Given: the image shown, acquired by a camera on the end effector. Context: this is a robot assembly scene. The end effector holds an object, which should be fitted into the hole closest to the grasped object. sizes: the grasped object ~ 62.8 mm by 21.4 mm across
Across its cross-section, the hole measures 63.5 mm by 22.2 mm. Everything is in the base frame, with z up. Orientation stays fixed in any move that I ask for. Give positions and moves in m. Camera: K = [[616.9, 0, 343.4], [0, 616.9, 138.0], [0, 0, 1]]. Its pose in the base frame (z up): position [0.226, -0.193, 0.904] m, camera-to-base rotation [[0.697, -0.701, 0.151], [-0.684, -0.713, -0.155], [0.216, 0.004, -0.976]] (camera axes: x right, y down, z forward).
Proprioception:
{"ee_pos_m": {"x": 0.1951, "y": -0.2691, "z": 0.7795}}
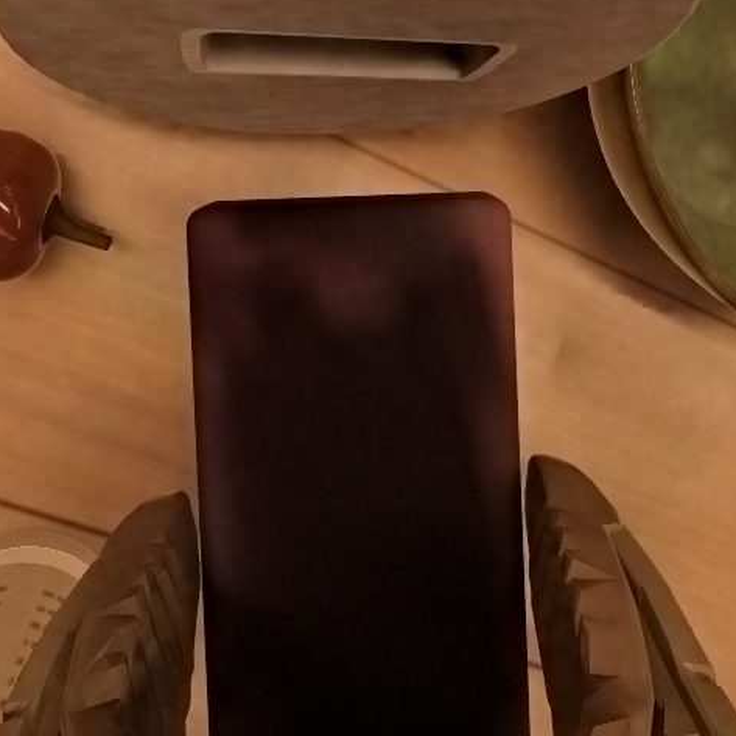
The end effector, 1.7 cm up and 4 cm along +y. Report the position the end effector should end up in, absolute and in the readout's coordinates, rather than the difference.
{"x": 0.1951, "y": -0.2291, "z": 0.7965}
